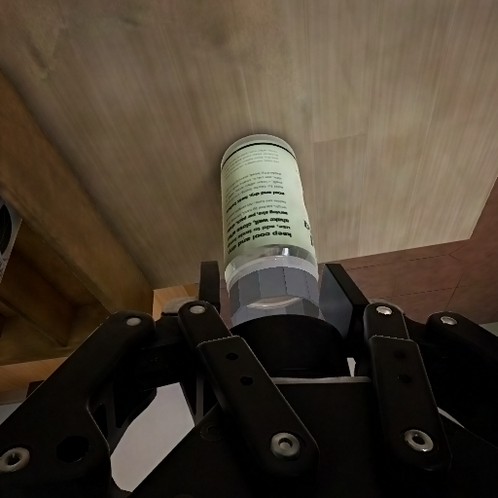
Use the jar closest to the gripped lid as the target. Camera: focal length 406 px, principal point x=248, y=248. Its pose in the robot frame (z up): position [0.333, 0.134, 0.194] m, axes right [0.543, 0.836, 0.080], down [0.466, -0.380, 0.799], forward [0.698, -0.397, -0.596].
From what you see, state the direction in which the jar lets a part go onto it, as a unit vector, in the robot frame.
[0.00, 0.00, -1.00]
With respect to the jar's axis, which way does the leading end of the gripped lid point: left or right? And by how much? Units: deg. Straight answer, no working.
Right, 0.4°
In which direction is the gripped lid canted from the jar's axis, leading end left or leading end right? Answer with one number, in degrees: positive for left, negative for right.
-0.4
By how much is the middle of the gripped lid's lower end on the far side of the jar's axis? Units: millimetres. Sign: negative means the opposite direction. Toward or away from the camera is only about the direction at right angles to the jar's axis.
-27
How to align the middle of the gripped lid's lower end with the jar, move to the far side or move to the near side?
Far side
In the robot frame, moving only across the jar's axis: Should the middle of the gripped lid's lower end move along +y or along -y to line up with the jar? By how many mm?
-y, 11 mm
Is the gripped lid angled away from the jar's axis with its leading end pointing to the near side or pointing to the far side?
Far side
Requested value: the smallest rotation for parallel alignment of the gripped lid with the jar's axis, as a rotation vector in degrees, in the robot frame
[2, 5, 0]
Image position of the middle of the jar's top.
x=277, y=318
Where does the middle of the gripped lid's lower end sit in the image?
x=277, y=350
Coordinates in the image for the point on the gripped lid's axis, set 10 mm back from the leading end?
x=280, y=375
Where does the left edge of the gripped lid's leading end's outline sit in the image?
x=212, y=358
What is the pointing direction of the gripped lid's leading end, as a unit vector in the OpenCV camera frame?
[-0.06, -0.73, 0.68]
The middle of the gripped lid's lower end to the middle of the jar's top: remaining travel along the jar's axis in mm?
27 mm
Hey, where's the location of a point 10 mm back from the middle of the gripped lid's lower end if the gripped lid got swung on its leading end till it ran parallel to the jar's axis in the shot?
x=280, y=377
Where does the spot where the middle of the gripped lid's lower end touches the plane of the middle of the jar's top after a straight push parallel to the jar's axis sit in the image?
x=269, y=288
